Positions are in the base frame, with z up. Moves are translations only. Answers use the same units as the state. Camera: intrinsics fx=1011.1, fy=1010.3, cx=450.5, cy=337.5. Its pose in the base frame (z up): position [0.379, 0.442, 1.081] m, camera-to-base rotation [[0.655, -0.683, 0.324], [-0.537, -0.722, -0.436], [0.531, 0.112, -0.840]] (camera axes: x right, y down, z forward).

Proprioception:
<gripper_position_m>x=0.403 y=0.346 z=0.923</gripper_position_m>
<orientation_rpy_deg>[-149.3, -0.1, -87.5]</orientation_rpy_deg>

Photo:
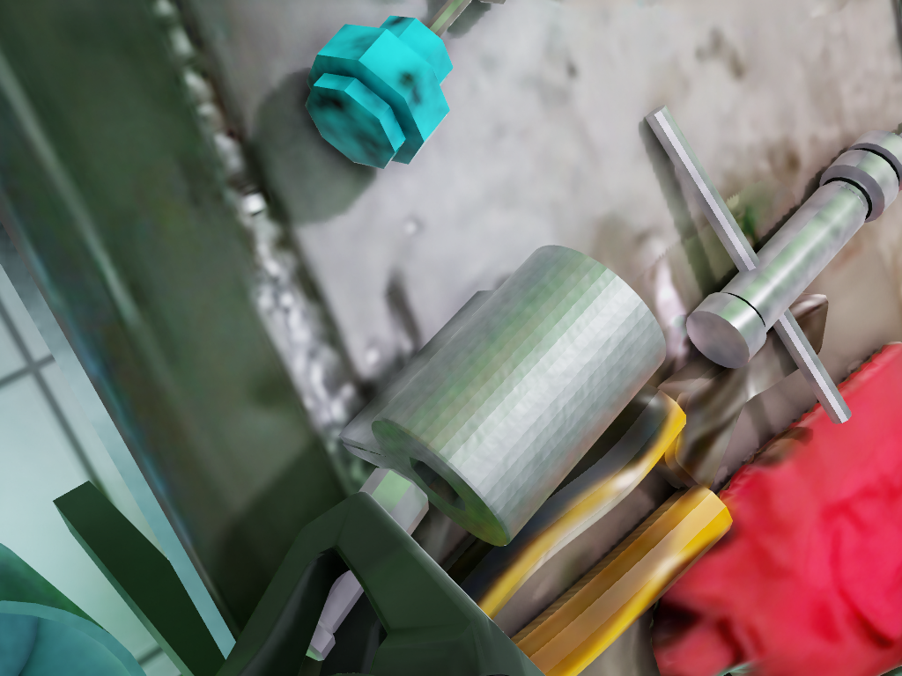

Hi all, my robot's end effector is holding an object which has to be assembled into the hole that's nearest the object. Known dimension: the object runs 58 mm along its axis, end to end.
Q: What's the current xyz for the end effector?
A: x=0.403 y=0.346 z=0.923
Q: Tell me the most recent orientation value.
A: [-149.3, -0.1, -87.5]
